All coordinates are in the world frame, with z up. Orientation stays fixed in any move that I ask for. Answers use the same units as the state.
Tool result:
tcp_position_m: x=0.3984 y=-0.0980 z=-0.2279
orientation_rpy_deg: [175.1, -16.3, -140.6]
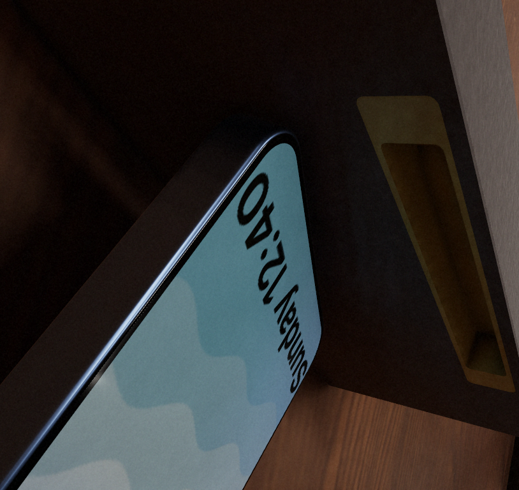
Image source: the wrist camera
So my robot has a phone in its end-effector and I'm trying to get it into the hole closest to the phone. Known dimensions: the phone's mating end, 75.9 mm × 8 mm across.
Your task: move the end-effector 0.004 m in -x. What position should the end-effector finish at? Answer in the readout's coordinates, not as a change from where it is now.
x=0.3944 y=-0.0980 z=-0.2279
